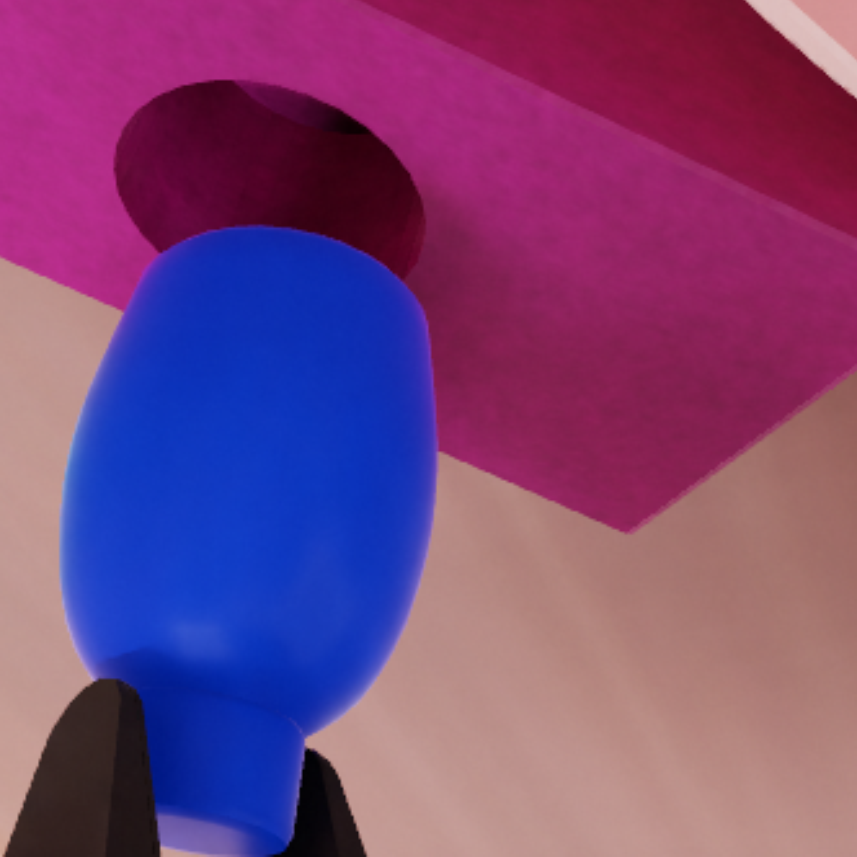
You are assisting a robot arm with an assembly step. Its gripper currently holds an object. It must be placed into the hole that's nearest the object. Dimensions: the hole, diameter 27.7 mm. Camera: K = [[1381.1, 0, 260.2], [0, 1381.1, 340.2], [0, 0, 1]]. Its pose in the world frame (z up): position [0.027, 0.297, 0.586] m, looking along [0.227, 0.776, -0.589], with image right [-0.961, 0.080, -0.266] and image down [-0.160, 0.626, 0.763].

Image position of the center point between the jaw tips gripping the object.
(204, 710)

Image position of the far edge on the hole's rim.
(235, 298)

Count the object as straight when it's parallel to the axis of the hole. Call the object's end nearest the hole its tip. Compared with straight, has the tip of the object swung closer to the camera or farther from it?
closer

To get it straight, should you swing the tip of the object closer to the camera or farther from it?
farther

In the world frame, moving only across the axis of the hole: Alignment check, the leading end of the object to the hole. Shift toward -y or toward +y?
+y

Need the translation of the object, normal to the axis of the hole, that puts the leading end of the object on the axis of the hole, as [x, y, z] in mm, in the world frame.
[4.8, 1.5, 0.0]

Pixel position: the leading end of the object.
(283, 307)

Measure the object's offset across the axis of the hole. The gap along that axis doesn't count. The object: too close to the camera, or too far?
Too close

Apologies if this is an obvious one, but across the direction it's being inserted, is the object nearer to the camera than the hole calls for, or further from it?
nearer

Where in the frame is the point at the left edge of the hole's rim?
(114, 150)

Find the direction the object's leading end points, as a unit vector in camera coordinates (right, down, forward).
[0.16, -0.84, 0.52]

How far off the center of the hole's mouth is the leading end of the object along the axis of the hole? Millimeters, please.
12 mm

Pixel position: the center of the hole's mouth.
(266, 205)

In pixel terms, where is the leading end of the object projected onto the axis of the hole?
(227, 310)

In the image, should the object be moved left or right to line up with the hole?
Left

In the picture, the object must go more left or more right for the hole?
More left

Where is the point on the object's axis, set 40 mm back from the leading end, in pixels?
(191, 819)
